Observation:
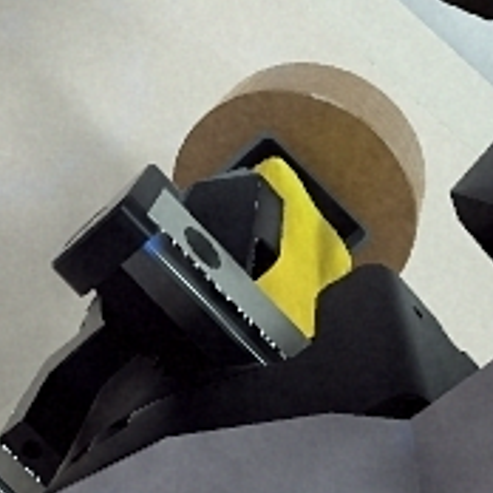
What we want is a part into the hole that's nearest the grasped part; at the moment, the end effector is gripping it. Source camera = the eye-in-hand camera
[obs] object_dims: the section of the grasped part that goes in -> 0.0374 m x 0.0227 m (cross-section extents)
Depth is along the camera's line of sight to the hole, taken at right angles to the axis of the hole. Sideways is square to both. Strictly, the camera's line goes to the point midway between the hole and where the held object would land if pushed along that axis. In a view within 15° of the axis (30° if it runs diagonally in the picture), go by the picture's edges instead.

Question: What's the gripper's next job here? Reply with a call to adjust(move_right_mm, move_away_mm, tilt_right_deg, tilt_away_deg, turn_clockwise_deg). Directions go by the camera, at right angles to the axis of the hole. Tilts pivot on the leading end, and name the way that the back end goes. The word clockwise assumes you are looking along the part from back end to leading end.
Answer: adjust(-0.1, 0.1, -3, 1, -12)
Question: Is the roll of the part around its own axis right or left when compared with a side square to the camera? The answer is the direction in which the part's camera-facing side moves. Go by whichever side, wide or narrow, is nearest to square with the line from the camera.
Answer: right
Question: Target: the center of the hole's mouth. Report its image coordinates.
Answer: (288, 210)
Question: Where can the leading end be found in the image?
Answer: (283, 220)
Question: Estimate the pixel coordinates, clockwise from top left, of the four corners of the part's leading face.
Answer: (216, 192), (283, 153), (350, 249), (283, 282)
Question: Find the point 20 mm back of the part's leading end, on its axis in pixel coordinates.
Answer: (267, 259)
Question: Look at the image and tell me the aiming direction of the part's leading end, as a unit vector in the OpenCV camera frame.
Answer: [0.21, -0.36, 0.91]
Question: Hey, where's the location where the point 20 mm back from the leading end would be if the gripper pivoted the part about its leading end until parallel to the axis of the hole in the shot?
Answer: (262, 258)
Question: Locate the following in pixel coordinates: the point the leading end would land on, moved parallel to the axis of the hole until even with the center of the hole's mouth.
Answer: (289, 210)
